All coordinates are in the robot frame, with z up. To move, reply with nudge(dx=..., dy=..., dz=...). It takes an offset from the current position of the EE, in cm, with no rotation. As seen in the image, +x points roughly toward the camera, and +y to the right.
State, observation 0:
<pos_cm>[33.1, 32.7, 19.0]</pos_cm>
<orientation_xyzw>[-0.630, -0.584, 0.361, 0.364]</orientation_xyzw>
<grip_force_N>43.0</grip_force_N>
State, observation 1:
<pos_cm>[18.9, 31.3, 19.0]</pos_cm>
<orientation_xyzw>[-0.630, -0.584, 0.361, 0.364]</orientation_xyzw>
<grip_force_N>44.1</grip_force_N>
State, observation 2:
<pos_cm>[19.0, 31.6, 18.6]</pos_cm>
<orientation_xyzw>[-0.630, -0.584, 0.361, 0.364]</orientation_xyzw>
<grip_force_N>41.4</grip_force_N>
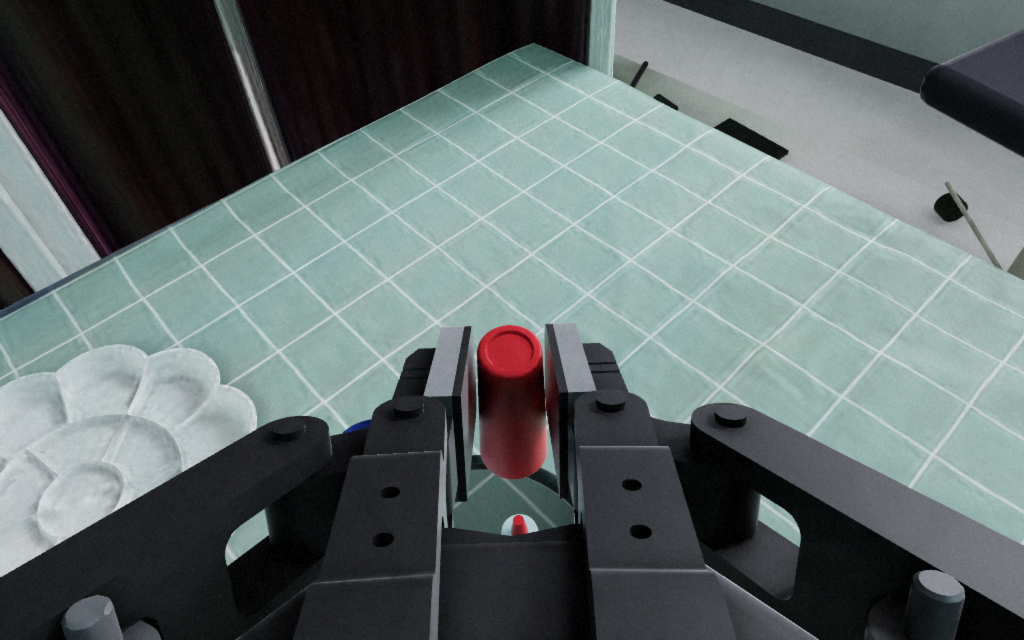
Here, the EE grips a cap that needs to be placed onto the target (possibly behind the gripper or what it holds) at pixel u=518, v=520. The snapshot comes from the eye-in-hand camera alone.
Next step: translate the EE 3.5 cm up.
nudge(dx=0.0, dy=0.0, dz=3.5)
